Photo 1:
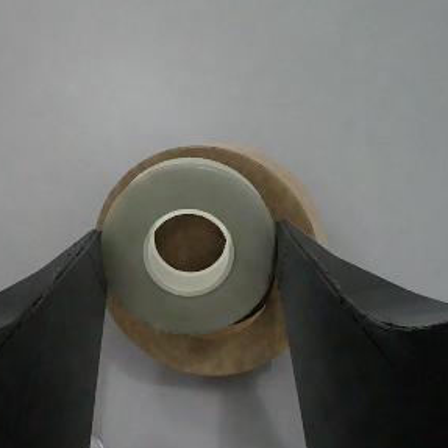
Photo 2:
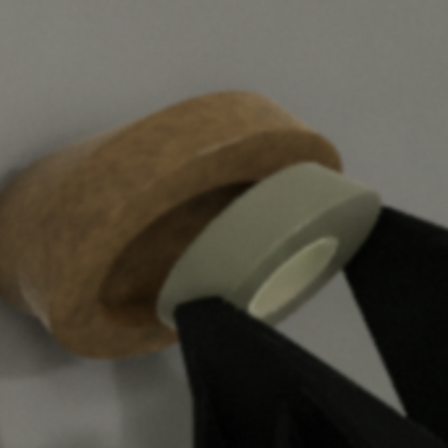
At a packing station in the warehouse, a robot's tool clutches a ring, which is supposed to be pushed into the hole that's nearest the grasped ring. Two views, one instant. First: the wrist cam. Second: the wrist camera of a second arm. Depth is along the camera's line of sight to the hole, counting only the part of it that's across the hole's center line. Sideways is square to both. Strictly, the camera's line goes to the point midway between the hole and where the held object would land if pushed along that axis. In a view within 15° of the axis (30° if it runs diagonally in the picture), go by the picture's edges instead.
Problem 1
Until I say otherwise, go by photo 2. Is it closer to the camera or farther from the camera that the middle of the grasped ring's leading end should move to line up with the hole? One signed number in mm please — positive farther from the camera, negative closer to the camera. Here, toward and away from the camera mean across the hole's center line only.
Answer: 7.8
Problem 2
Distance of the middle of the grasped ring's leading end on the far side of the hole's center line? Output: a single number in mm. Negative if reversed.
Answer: -7.8
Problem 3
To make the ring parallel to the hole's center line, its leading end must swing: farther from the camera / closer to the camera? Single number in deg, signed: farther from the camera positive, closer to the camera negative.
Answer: 14
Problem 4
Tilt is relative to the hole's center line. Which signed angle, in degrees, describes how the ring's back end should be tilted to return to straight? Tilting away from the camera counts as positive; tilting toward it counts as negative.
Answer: -14°
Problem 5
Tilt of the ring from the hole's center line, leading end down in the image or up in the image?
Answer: Down
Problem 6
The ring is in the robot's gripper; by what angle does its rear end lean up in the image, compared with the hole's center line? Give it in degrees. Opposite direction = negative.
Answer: 11
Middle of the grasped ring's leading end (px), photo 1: [190, 237]
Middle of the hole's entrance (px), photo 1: [198, 266]
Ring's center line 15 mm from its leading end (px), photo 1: [188, 250]
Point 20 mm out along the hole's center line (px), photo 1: [176, 283]
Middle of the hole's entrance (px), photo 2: [186, 260]
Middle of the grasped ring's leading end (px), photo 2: [233, 247]
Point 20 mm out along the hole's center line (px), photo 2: [225, 300]
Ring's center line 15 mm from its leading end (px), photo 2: [281, 274]
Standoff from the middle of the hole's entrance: 12.0 mm
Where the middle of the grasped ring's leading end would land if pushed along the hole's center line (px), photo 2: [208, 223]
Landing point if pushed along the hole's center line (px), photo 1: [202, 230]
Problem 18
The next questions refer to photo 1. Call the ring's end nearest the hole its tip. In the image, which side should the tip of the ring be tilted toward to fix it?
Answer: Right
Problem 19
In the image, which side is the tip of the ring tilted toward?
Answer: Left
